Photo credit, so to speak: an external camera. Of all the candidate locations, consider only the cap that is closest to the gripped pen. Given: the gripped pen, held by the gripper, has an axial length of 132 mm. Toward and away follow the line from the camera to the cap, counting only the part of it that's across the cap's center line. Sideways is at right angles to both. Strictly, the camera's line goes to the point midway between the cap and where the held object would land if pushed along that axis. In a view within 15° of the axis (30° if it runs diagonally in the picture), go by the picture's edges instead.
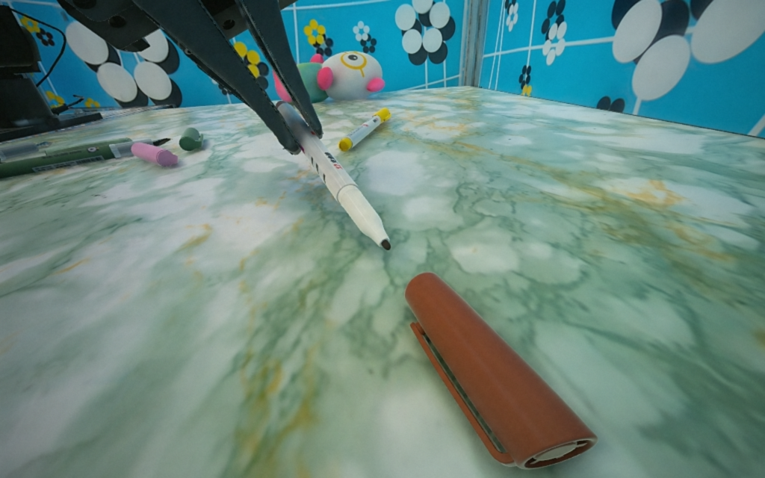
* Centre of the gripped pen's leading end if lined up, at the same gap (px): (390, 249)
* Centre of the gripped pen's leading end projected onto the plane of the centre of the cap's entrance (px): (421, 288)
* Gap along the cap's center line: 2.1 cm

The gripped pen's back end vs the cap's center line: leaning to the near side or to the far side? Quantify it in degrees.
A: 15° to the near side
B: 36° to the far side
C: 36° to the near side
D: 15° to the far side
A

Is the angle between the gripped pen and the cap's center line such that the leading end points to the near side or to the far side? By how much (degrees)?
15° to the far side
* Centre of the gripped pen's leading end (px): (389, 249)
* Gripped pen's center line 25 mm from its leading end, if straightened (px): (363, 218)
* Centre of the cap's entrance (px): (422, 288)
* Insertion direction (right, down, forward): [0.38, 0.46, -0.81]
